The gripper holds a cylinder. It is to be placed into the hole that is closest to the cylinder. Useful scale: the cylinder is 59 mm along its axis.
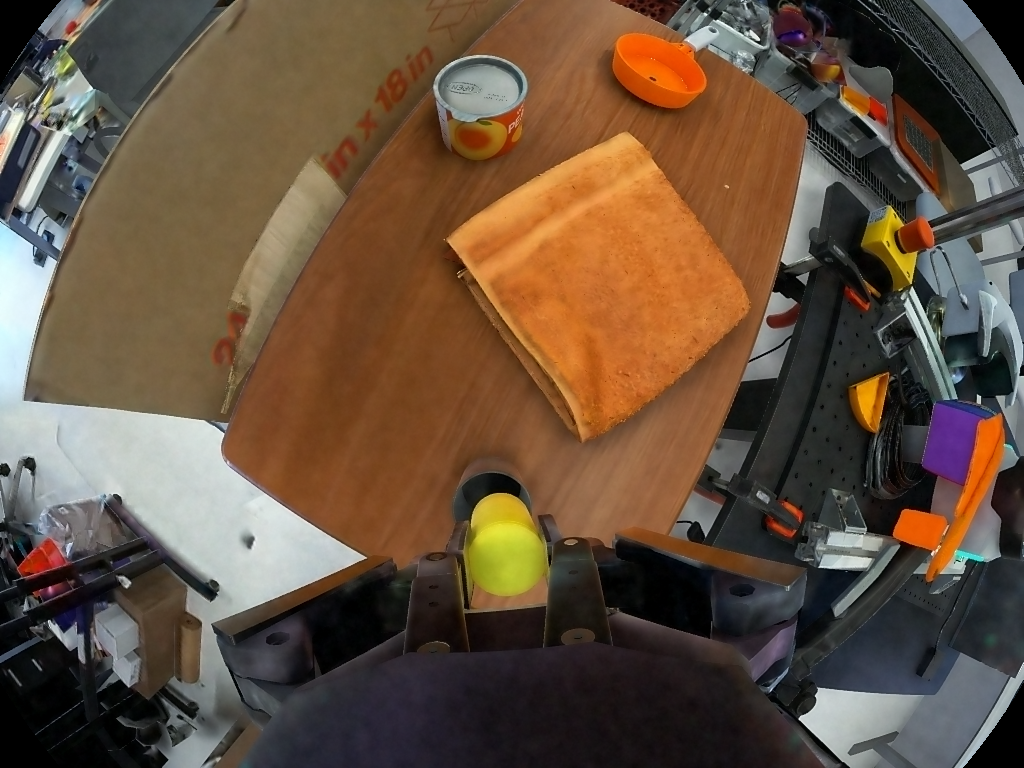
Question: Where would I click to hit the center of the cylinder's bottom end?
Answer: (500, 520)
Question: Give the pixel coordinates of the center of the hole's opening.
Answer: (492, 509)
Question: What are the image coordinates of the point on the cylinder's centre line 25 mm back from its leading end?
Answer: (502, 534)
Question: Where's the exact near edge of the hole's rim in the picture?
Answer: (489, 472)
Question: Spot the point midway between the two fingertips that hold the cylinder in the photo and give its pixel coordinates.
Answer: (506, 542)
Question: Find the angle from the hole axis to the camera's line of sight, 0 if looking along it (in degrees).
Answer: 15.3
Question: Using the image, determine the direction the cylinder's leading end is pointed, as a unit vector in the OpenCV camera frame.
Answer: [-0.07, 0.07, 1.00]
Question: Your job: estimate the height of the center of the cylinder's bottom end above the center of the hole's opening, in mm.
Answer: 15.4
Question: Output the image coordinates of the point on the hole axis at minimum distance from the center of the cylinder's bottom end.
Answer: (492, 517)
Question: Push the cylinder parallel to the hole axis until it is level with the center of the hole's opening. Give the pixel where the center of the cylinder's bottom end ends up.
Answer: (499, 512)
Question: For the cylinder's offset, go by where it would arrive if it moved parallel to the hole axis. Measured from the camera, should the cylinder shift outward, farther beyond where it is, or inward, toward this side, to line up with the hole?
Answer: Inward
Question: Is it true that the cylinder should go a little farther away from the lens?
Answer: No
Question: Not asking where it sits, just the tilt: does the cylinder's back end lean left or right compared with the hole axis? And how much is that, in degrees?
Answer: 0.7° right
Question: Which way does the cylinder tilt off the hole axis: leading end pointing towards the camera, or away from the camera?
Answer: Away
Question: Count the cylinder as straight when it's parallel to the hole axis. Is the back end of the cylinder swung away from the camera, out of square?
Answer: No
